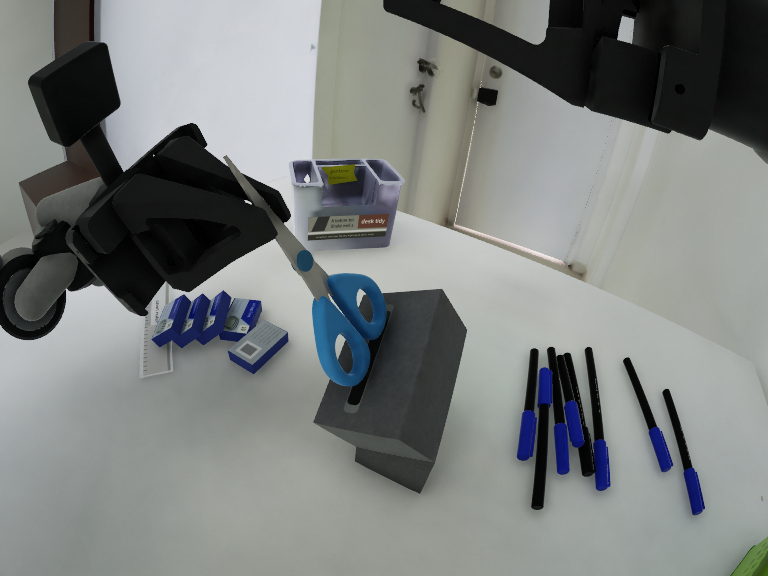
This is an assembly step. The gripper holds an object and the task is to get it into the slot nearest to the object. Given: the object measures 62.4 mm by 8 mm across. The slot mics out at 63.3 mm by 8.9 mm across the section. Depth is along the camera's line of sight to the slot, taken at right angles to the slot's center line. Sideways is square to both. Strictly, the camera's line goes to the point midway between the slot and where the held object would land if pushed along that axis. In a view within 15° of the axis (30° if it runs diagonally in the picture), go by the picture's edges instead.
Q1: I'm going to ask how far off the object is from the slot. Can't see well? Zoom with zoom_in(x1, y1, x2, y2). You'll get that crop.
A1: zoom_in(60, 90, 510, 540)
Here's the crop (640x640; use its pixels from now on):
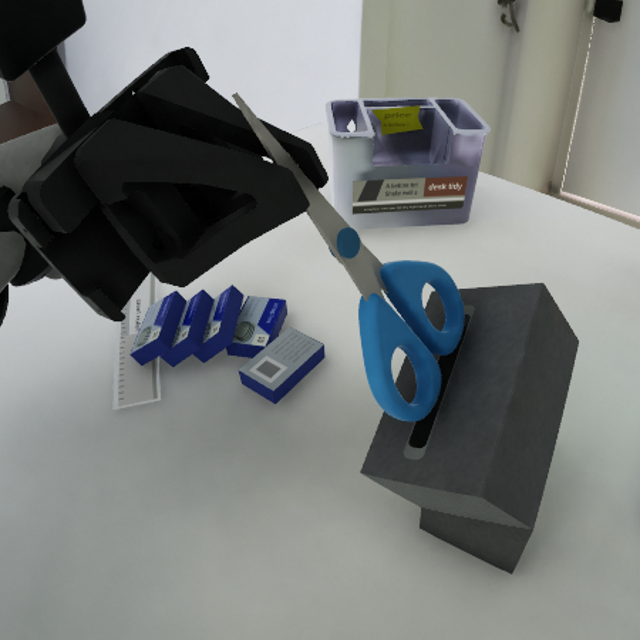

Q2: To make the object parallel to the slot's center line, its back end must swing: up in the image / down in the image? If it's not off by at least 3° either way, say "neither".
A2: down

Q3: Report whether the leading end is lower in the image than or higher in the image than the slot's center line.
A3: higher

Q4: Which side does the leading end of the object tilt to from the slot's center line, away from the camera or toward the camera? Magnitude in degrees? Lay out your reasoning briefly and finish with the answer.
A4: Leading end at (443, 368)
50 mm back along its center line: (380, 290)
If it were straight, that would be at (370, 296)
The difference has a component of 2.2 px toward the camera
At about 1.63 px/mm, that's 2.2 / 1.63 = 1.3 mm
Its back end leans asin(1.3 / 50) = 1° that way, so its leading end points away from the camera
Answer: away, 1°

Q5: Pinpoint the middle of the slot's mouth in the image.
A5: (440, 377)

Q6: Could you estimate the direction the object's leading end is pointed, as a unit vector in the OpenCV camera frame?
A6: [0.41, 0.65, 0.64]

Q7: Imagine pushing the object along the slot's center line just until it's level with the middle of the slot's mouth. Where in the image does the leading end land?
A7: (447, 373)
